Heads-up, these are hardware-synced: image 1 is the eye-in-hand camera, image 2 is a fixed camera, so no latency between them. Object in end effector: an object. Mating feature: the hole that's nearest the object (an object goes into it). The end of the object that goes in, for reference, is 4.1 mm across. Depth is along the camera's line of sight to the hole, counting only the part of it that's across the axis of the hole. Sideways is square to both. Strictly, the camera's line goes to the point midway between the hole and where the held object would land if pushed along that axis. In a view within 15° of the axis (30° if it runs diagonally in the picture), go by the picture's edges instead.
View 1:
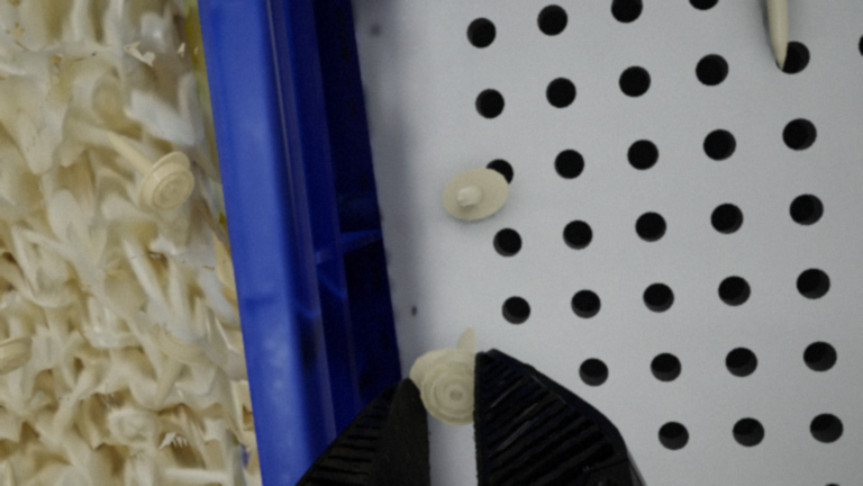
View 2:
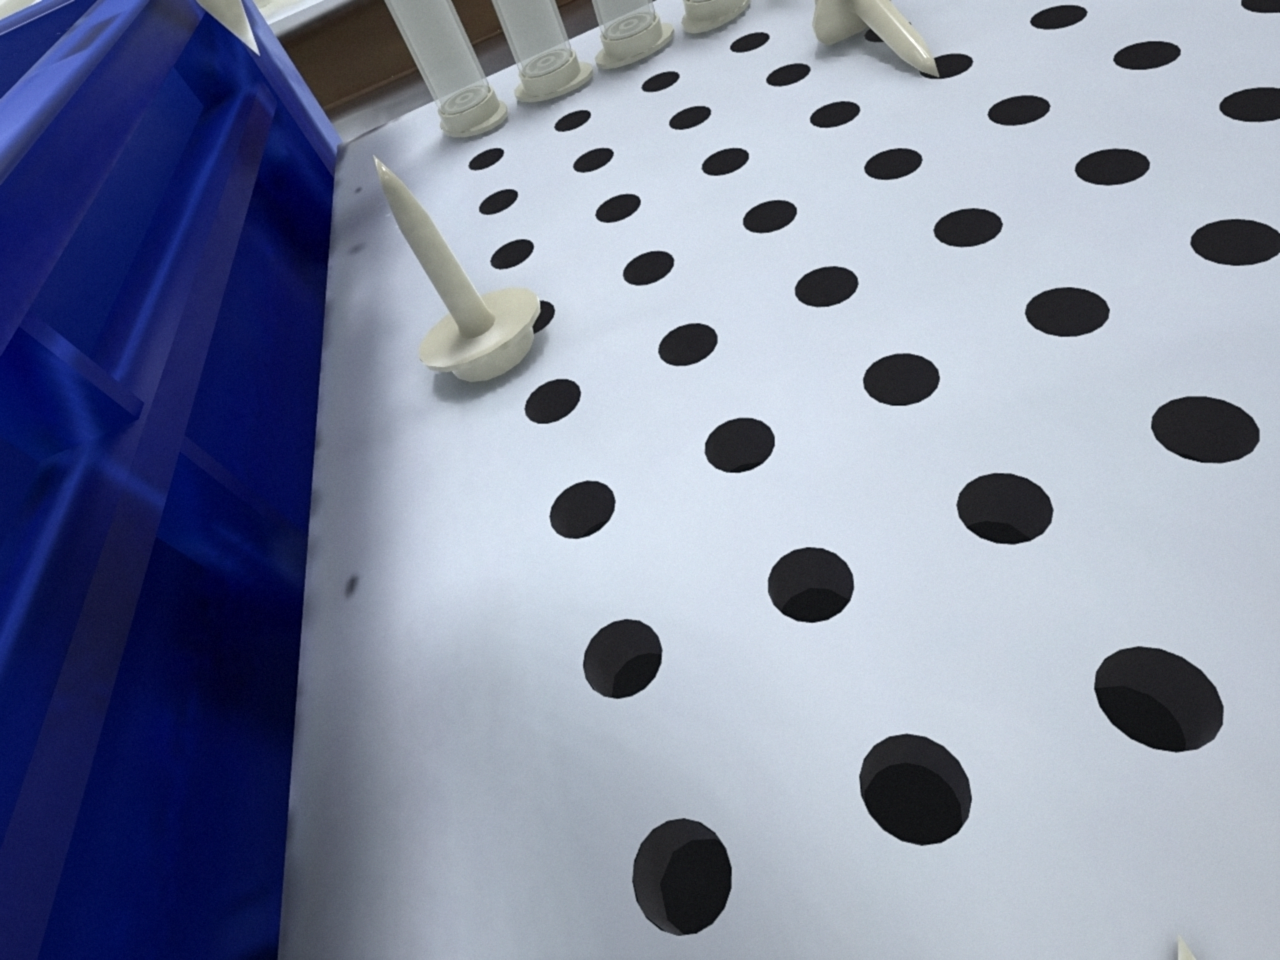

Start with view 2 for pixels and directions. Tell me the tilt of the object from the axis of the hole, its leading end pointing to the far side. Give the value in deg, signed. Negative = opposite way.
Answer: 13
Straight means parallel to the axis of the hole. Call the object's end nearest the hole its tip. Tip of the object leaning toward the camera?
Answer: No
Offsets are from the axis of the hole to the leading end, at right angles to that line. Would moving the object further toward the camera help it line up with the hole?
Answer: Yes
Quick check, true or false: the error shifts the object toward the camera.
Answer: False
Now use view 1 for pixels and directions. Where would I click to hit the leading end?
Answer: (471, 324)
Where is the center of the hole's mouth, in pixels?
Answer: (516, 310)
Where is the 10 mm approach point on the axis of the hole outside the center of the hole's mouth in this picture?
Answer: (513, 316)
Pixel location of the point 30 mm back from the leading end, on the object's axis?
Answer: (459, 377)
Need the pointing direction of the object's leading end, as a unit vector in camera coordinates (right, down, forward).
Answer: [0.14, -0.32, 0.94]
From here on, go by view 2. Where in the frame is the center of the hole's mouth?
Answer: (582, 508)
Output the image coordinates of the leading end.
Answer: (260, 56)
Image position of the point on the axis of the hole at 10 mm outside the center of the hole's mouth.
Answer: (556, 467)
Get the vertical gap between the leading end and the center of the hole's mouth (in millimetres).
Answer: 61.8 mm
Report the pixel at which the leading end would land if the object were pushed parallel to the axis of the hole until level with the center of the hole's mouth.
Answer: (541, 477)
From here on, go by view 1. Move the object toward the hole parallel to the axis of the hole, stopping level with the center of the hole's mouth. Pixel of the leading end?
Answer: (499, 286)
